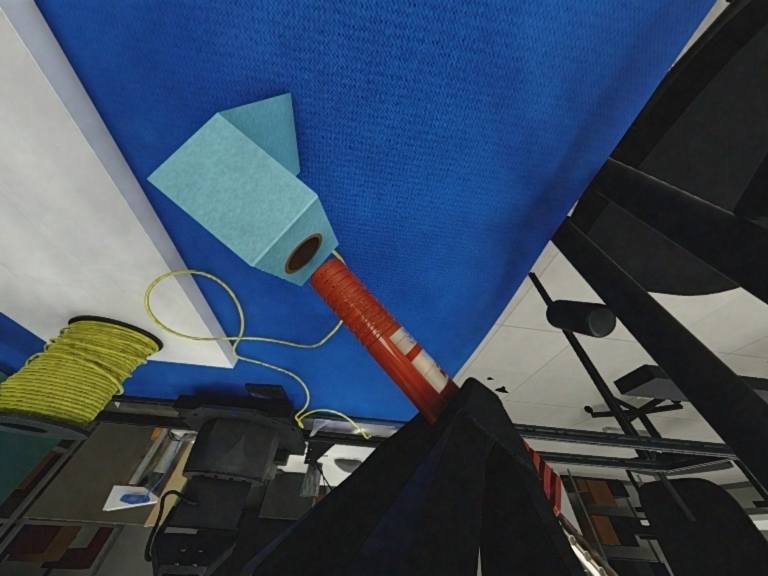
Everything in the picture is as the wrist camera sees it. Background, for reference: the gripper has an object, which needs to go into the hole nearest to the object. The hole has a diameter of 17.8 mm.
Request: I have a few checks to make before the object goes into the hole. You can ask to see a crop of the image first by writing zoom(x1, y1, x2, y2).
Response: zoom(260, 200, 450, 390)
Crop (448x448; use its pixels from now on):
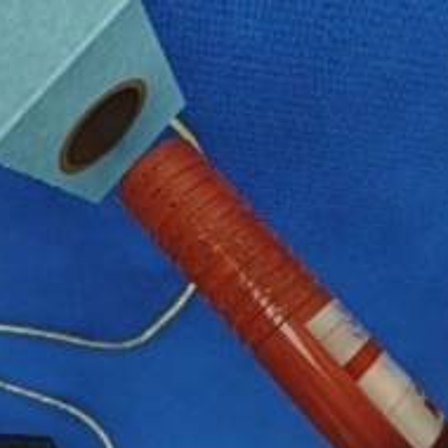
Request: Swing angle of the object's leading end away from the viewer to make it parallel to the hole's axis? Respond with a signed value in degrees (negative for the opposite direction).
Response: -8
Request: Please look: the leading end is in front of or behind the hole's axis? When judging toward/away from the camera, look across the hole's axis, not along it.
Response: Behind
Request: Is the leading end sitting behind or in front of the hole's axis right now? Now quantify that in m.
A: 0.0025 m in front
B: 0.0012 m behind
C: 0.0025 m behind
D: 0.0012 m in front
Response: C
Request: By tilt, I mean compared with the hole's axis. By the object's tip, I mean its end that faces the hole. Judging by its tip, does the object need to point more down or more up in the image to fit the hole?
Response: down
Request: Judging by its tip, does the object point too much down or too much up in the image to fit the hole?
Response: up
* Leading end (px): (153,168)
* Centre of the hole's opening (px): (104,127)
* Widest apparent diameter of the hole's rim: 101 px
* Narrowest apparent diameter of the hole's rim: 37 px
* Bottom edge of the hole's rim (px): (71,165)
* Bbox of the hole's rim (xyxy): [67, 87, 139, 166]
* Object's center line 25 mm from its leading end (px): (244,270)
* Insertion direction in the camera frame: [-0.77, -0.64, 0.02]
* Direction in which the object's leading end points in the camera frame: [-0.67, -0.72, 0.18]
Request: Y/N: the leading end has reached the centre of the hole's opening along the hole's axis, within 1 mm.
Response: No
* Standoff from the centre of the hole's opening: 0.0108 m
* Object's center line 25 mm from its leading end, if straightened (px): (259,256)
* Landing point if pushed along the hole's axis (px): (108,131)
